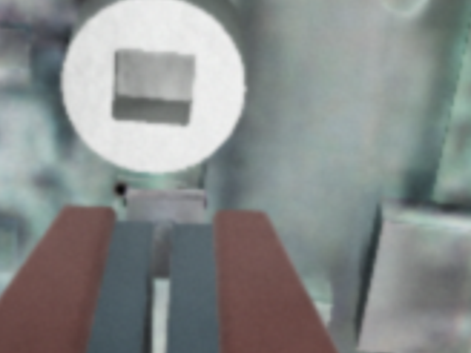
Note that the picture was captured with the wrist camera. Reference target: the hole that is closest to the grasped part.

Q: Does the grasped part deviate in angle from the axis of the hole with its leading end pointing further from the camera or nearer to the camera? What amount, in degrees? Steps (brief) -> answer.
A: Leading end at (165, 219)
10 mm back along its center line: (163, 257)
If it were straight, that would be at (159, 278)
The difference has a component of 19.7 px nearer to the camera
At about 11.82 px/mm, that's 19.7 / 11.82 = 1.7 mm
Its back end leans asin(1.7 / 10) = 10° that way, so its leading end points further from the camera
Final answer: Further, 10°
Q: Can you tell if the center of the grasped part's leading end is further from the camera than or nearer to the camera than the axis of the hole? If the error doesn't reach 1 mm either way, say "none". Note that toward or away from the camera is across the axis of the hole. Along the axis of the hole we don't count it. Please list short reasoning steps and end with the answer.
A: Leading end at (165, 219), hole at (153, 87)
Gap along the axis ≈ 20.5 mm
Pushed straight in, it lands at (175, 123)
Its miss has a component of 32.4 px further from the camera
Scale that way ≈ 10.33 px/mm
Offset = 32.4 / 10.33 = 3.1 mm
Final answer: Further
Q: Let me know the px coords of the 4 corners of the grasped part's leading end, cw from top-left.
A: (126, 187), (206, 188), (204, 251), (126, 250)
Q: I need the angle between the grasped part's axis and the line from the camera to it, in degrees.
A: 16°
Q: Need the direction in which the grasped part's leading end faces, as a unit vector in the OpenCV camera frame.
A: [0.03, -0.44, 0.90]
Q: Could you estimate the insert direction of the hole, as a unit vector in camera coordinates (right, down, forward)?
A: [0.06, -0.58, 0.81]
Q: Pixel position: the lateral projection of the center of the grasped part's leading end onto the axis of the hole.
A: (139, 180)
